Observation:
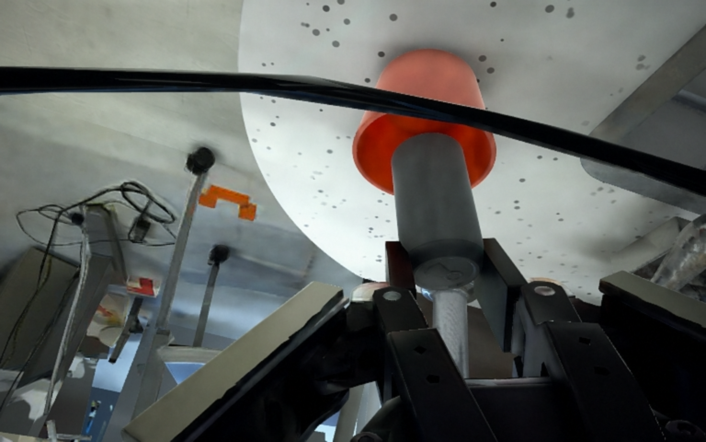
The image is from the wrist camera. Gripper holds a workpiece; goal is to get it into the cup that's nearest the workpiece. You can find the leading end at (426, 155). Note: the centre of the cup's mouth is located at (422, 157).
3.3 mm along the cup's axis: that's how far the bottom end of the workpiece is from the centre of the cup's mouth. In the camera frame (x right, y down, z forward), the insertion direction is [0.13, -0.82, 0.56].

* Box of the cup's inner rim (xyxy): [356, 106, 491, 198]
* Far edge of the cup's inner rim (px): (420, 198)
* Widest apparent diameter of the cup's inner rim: 135 px
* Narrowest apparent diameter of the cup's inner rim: 91 px
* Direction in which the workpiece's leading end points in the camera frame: [-0.02, -0.80, 0.59]
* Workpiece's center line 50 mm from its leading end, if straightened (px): (420, 267)
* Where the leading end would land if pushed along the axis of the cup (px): (426, 149)

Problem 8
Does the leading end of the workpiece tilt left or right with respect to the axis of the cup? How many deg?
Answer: Left, 9 degrees

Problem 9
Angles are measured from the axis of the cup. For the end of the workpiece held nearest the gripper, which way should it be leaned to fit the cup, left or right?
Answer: left

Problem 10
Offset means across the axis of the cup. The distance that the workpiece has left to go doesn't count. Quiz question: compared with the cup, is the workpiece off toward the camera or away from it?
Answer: Toward it

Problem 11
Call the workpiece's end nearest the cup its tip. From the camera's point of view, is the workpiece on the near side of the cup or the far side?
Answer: The near side.

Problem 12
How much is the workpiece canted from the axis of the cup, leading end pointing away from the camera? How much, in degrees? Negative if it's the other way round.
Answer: 1
